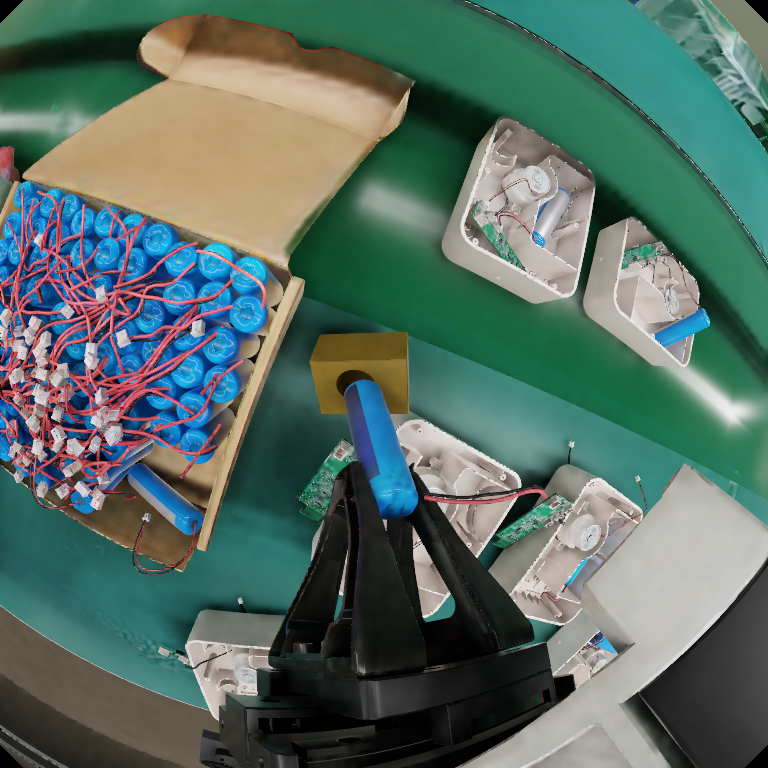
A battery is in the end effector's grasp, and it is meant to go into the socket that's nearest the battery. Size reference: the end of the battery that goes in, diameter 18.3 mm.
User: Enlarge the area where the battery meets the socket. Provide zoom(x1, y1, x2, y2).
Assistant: zoom(260, 340, 450, 530)
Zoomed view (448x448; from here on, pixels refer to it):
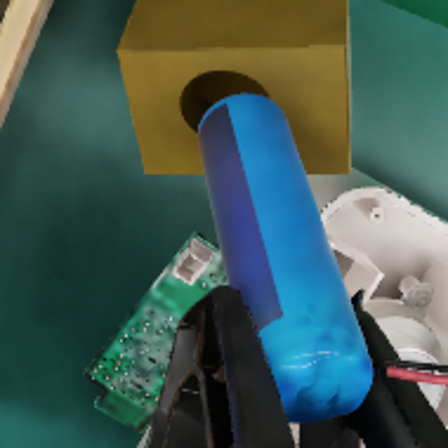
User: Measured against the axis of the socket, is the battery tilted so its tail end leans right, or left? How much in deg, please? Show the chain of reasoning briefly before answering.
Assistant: Leading end at x=241, y=128
50 mm back along its center line: x=294, y=316
If it were straight, that would be at x=209, y=329
The difference has a component of 81.0 px right
At about 6.3 px/mm, that's 81.0 / 6.3 = 12.9 mm
Its tail end leans asin(12.9 / 50) = 15° that way, so its leading end points left
=> 15 degrees right
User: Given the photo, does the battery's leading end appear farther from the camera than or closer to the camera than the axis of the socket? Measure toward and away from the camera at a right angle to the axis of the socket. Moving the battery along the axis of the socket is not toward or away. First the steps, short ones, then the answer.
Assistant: Leading end at x=241, y=128, socket at x=226, y=108
Gap along the axis ≈ 2.9 mm
Pushed straight in, it lands at x=243, y=119
Its miss has a component of 8.0 px farther from the camera
Scale that way ≈ 3.78 px/mm
Offset = 8.0 / 3.78 = 2.1 mm
=> Farther
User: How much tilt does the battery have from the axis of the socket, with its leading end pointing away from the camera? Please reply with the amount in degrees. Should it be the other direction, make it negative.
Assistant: 6
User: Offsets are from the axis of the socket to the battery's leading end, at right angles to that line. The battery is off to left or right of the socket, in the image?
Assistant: Right
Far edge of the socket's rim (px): x=220, y=142
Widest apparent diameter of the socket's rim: 94 px
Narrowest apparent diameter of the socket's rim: 72 px
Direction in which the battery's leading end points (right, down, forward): [-0.21, -0.57, 0.79]
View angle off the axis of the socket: 40 degrees
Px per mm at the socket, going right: 4.9
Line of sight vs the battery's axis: 38 degrees
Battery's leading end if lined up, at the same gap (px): x=224, y=117
